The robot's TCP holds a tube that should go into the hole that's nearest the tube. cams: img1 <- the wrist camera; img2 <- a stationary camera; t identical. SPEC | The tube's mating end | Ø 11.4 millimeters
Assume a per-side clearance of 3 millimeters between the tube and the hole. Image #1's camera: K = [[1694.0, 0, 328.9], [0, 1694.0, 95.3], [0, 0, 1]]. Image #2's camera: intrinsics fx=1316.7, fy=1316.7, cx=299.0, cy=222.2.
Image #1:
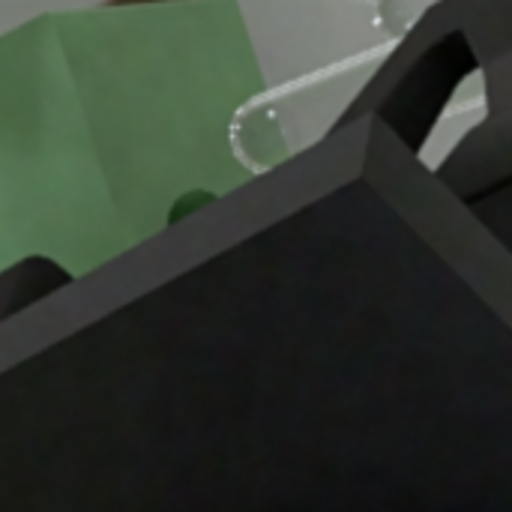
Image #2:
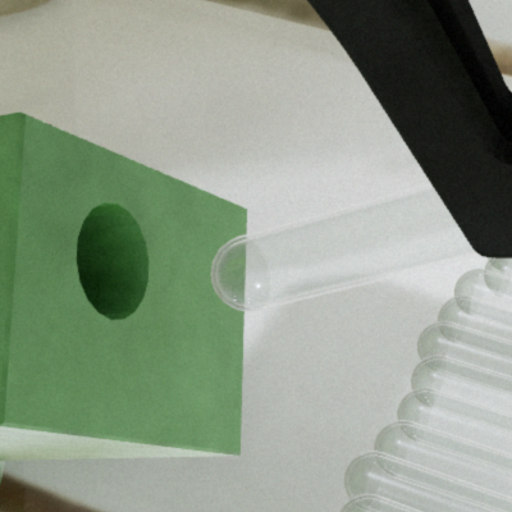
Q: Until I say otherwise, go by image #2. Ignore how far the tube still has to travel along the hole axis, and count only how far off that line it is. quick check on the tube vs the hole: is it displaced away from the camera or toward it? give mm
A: away from the camera, 11 mm
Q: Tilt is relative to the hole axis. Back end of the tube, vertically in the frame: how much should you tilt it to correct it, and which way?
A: 7.8°, down
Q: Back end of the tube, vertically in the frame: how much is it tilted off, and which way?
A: 7.8°, up
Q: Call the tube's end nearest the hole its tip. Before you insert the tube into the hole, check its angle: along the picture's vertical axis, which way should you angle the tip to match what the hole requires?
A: Up
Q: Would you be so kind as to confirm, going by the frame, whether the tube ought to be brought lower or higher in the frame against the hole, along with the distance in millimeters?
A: Higher, 5 mm
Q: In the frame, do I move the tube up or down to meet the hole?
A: up
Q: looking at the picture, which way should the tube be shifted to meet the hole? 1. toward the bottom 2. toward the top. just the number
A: 2
